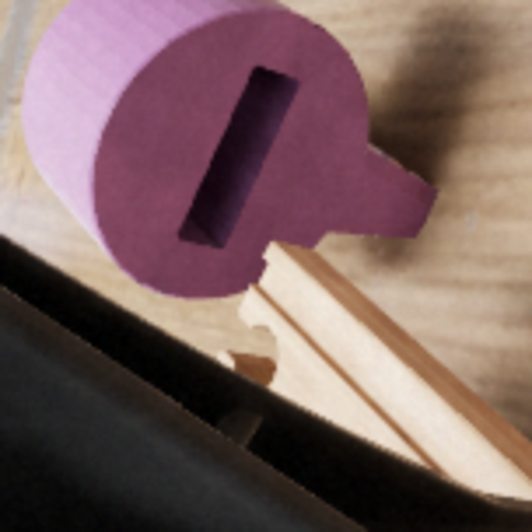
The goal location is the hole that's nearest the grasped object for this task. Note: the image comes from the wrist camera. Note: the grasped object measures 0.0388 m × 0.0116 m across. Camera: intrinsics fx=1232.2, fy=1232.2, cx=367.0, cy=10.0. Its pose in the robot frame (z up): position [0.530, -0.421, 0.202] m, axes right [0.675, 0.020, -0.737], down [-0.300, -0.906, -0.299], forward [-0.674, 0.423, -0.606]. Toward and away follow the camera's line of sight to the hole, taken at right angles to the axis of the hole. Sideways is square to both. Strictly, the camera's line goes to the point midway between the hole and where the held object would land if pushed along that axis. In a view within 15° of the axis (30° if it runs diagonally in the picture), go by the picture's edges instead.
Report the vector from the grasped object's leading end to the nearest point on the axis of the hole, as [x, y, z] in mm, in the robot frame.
[15.3, 21.5, 2.1]

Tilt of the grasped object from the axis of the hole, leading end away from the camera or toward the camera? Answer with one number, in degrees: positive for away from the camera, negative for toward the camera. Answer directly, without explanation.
-1

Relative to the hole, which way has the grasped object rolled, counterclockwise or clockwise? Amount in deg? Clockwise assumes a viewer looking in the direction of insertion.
counterclockwise, 1°

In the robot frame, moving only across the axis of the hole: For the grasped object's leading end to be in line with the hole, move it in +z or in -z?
+z

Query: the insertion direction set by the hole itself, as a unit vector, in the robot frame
[-0.81, 0.58, 0.00]
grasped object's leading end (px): (251, 332)
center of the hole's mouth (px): (239, 158)
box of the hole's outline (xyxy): [175, 64, 301, 250]
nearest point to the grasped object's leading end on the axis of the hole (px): (298, 207)
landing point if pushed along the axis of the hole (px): (196, 274)
